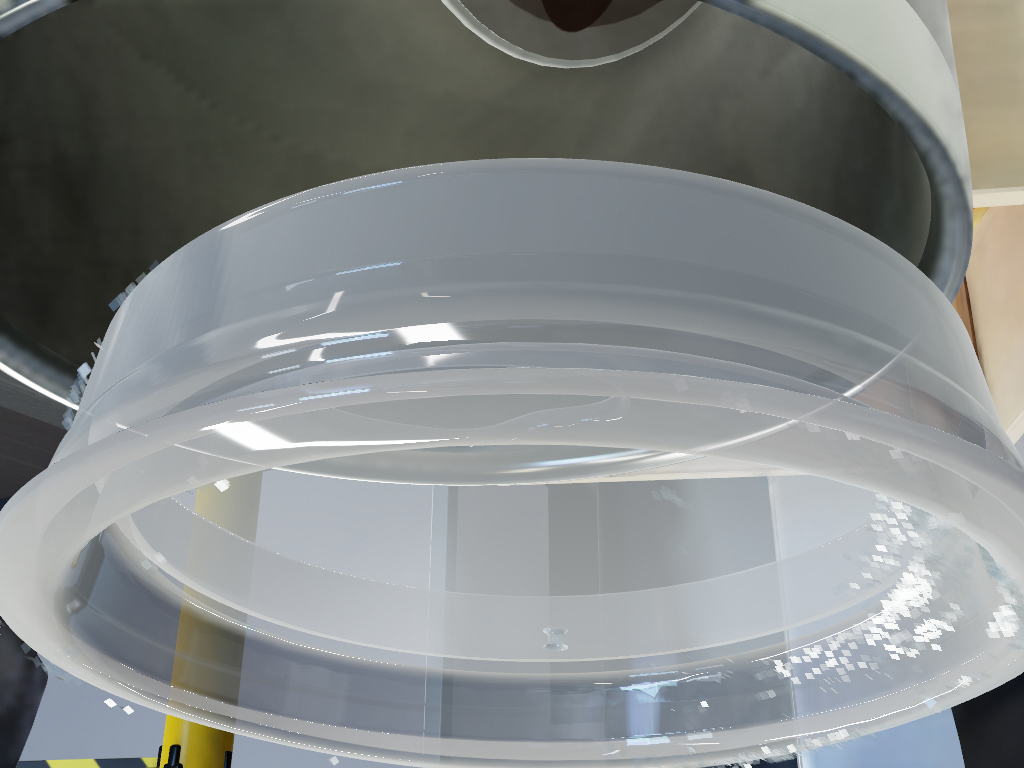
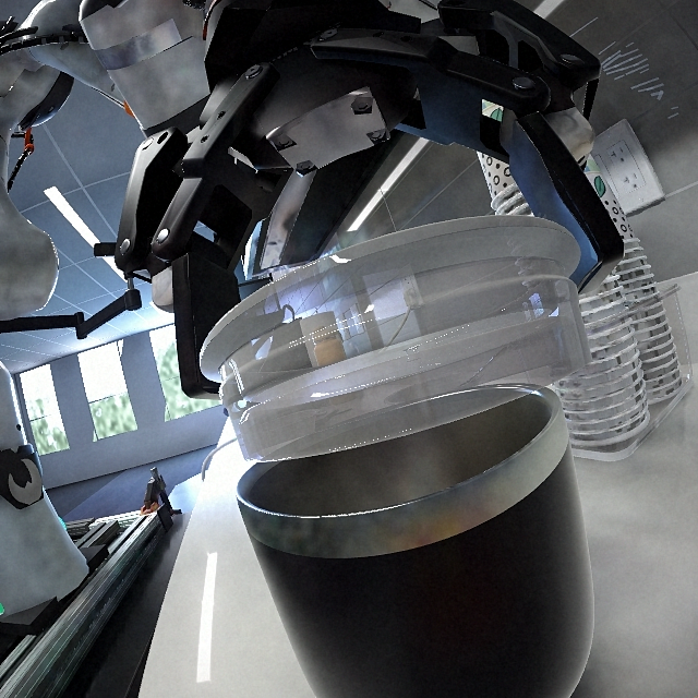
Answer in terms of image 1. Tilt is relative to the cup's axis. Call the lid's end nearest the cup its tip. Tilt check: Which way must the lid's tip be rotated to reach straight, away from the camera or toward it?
The tip must be rotated 8° toward the camera.
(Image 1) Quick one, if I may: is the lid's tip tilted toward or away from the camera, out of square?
Away
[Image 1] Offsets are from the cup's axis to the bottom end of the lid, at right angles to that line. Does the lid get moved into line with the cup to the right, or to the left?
left
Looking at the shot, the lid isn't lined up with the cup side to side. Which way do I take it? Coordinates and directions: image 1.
Left
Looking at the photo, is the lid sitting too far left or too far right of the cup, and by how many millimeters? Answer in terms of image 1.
Too far right, 7.6 mm
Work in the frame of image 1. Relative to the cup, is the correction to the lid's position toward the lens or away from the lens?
Toward the lens
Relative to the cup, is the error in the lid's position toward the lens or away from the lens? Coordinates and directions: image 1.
Away from the lens
